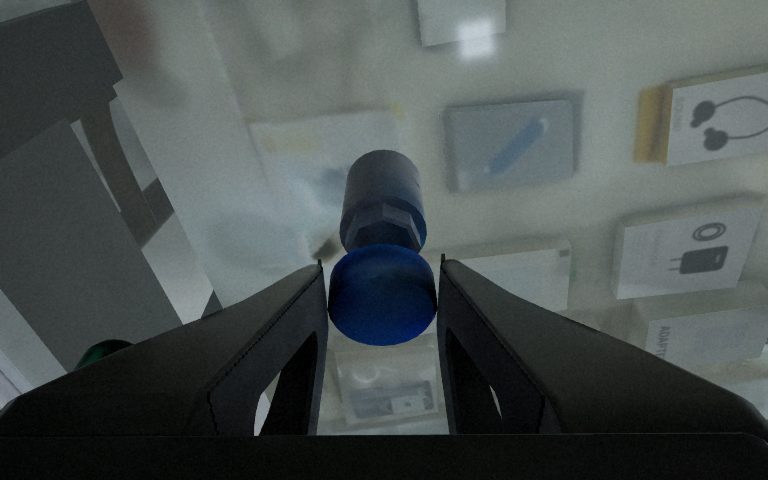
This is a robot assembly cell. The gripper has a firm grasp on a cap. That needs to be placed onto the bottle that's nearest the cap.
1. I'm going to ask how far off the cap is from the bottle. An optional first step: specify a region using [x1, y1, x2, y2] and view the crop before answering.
[290, 190, 470, 370]
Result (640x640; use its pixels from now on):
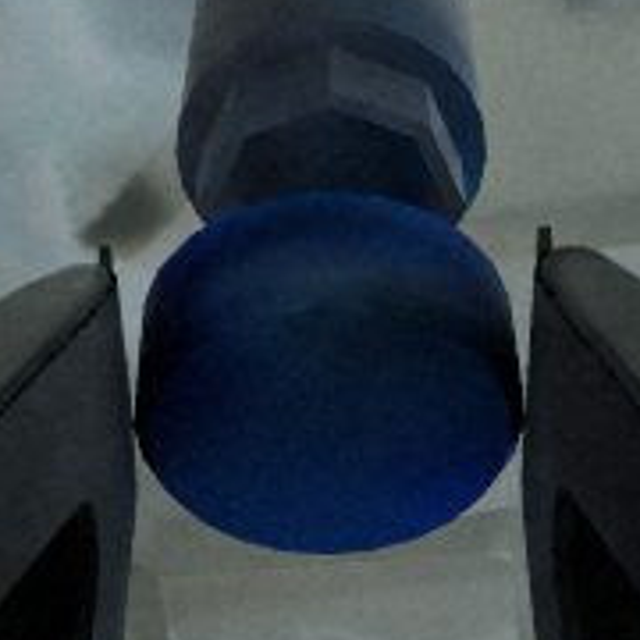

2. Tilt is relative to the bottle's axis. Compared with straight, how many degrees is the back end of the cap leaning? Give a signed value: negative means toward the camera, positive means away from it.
+6°

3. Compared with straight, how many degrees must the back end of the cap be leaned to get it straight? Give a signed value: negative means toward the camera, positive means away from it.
-6°

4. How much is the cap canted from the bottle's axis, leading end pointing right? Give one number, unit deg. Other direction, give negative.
-2

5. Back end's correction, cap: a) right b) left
b
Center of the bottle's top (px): [330, 207]
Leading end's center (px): [327, 333]
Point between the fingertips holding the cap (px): [324, 337]
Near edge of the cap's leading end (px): [329, 191]
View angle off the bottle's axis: 35°
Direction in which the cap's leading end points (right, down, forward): [-0.02, -0.64, 0.77]
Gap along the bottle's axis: 15.4 mm
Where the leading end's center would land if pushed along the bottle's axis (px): [328, 207]
